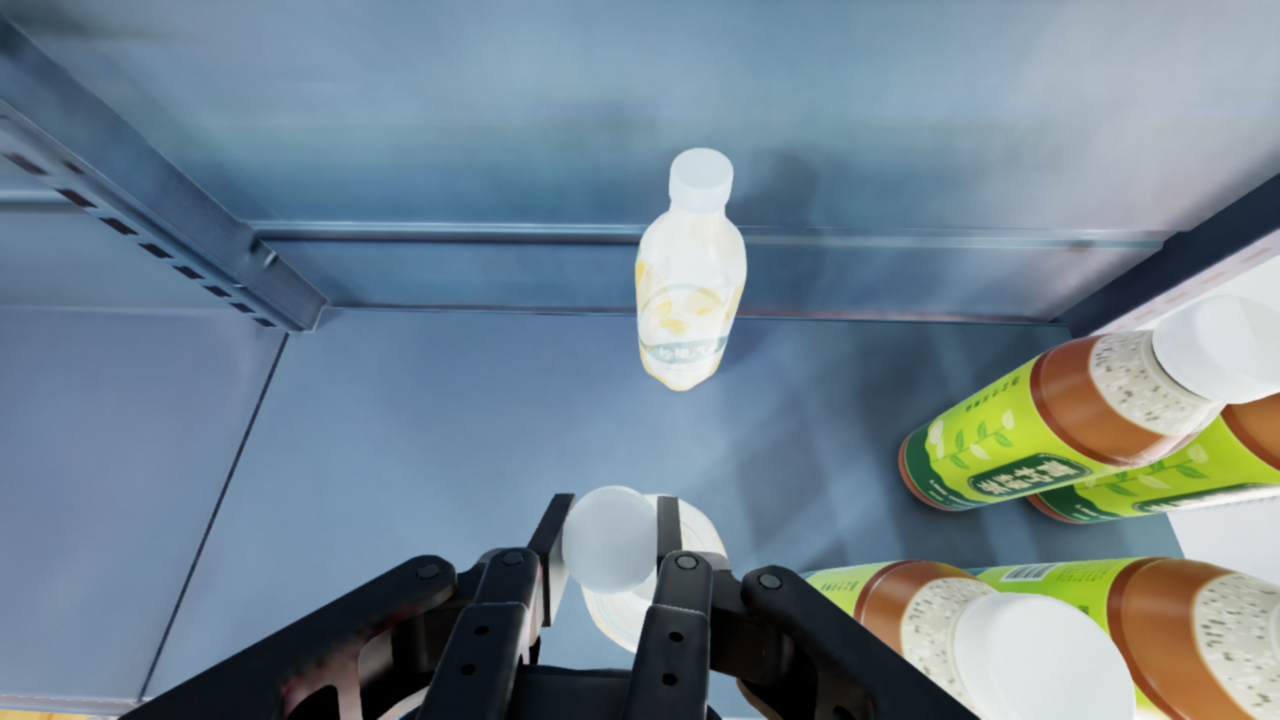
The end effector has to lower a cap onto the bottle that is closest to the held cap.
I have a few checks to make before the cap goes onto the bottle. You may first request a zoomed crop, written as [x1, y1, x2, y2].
[480, 380, 770, 670]
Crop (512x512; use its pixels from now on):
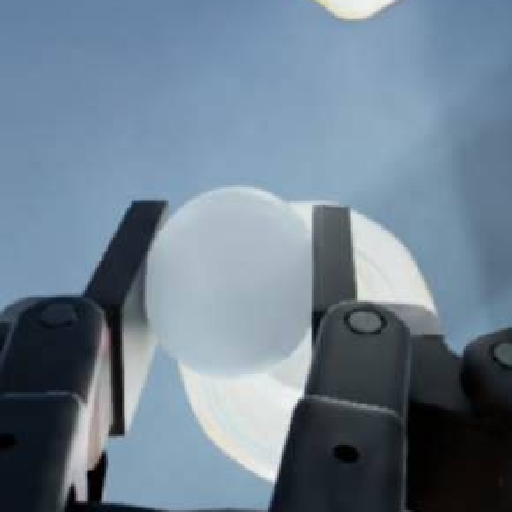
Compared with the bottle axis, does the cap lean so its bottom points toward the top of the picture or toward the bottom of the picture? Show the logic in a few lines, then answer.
Bottom at [237, 272]
10 mm back along its center line: [232, 281]
If it were straight, that would be at [232, 267]
The difference has a component of 13.7 px toward the bottom of the picture
At about 6.28 px/mm, that's 13.7 / 6.28 = 2.2 mm
Its top leans asin(2.2 / 10) = 13° that way, so its bottom points toward the top of the picture
=> Up
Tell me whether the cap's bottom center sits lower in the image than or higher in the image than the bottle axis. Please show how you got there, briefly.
Bottom at [237, 272], bottle at [308, 320]
Gap along the axis ≈ 6.2 mm
Pushed straight on, it lands at [239, 275]
Its miss has a component of 45.0 px toward the top of the picture
Scale that way ≈ 5.81 px/mm
Offset = 45.0 / 5.81 = 7.7 mm
=> Higher
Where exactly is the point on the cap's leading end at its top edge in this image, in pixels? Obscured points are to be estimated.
[237, 186]
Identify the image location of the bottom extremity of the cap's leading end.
[236, 361]
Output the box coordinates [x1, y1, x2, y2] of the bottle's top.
[241, 249, 376, 395]
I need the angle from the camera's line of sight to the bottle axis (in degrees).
2°
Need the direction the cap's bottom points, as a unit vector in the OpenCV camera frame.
[0.02, 0.21, 0.98]
